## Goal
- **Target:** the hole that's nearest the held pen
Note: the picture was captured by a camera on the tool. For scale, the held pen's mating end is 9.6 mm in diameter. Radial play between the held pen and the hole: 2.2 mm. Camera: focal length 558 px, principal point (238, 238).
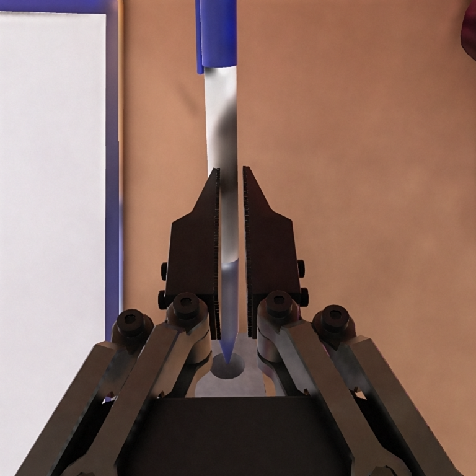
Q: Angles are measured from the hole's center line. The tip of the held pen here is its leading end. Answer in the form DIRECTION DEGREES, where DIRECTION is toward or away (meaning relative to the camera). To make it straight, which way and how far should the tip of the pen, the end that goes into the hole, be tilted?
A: away 9
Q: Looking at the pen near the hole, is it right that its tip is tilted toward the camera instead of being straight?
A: Yes
